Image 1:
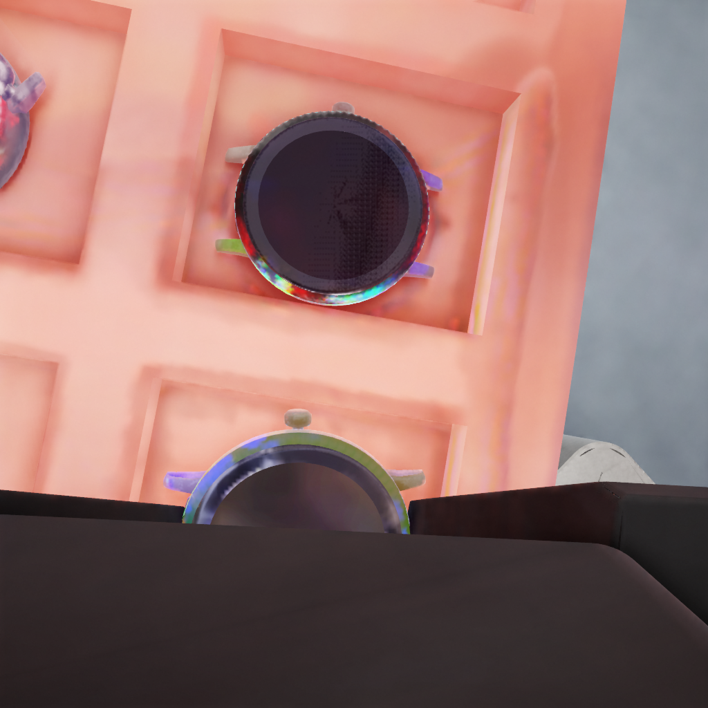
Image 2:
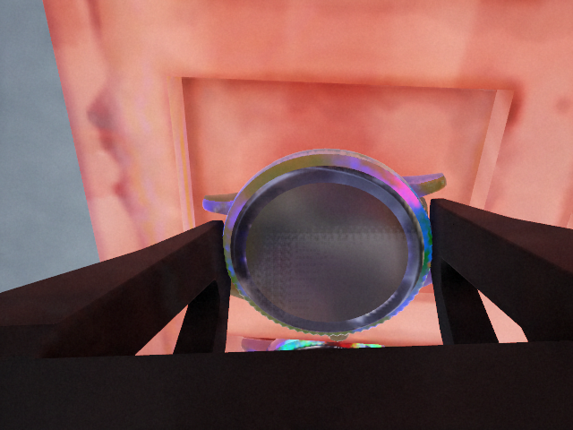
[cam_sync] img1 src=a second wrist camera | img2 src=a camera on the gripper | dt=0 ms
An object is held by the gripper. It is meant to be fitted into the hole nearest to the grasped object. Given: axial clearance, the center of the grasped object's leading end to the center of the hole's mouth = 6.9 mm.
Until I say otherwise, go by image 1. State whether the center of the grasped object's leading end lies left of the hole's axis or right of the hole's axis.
Right

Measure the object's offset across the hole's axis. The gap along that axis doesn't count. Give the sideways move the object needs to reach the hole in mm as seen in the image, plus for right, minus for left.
-0.7 mm

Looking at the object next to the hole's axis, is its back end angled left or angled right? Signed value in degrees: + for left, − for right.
+2

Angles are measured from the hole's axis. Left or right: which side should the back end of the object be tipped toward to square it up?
Right

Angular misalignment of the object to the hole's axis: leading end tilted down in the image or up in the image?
Up

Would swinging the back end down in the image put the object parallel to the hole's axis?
No

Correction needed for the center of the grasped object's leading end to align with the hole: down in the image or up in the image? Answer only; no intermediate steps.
Down

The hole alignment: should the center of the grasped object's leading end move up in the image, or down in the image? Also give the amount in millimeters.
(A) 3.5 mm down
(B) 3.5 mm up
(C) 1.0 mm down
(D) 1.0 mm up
A
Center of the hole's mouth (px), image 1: (291, 533)
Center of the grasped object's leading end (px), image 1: (296, 524)
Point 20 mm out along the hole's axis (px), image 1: (295, 559)
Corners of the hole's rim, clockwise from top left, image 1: (150, 374), (468, 425), (428, 688), (99, 652)
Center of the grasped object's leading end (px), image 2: (327, 229)
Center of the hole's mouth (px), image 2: (329, 197)
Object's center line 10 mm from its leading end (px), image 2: (326, 253)
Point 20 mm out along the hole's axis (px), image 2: (327, 258)
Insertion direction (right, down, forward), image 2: [0.08, -0.62, 0.78]
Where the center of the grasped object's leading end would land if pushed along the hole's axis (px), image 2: (328, 209)
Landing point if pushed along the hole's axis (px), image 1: (295, 517)

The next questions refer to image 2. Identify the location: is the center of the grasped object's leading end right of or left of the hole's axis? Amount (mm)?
Left, 0.2 mm
